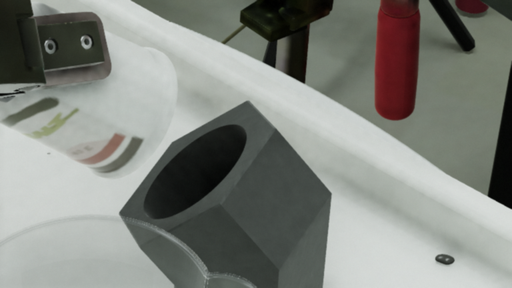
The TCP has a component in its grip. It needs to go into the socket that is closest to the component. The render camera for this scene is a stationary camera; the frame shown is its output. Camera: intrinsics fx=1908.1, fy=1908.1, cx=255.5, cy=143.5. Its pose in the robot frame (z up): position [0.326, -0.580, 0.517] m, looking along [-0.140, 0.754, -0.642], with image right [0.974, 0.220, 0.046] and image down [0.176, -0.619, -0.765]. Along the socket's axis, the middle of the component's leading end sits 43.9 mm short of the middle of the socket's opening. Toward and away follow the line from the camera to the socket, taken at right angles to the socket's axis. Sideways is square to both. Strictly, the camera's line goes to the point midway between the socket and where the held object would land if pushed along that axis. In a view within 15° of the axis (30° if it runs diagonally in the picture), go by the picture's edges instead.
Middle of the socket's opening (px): [194, 171]
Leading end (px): [132, 115]
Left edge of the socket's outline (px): [145, 214]
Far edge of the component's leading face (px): [102, 90]
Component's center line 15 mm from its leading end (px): [96, 98]
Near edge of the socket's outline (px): [212, 190]
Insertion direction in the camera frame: [0.60, 0.69, 0.39]
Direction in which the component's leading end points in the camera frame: [0.71, 0.34, 0.62]
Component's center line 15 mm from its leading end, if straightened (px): [102, 82]
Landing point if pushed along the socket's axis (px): [215, 208]
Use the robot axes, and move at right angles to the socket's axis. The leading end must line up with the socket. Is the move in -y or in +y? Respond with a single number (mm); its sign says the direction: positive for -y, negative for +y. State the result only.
-30.5
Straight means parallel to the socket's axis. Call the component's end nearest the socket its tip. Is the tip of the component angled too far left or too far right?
Too far right
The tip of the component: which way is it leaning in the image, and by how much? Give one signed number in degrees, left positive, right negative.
-19°
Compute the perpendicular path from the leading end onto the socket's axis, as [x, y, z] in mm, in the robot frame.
[-14.6, 30.5, -12.6]
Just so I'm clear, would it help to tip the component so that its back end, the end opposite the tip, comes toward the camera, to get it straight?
No
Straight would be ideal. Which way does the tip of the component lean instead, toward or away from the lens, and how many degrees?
Away from the lens, 16°
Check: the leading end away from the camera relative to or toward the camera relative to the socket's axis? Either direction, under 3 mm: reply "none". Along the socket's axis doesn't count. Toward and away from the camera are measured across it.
Toward
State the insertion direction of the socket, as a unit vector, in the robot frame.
[0.65, 0.00, -0.76]
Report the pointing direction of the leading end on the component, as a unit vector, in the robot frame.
[0.67, 0.41, -0.62]
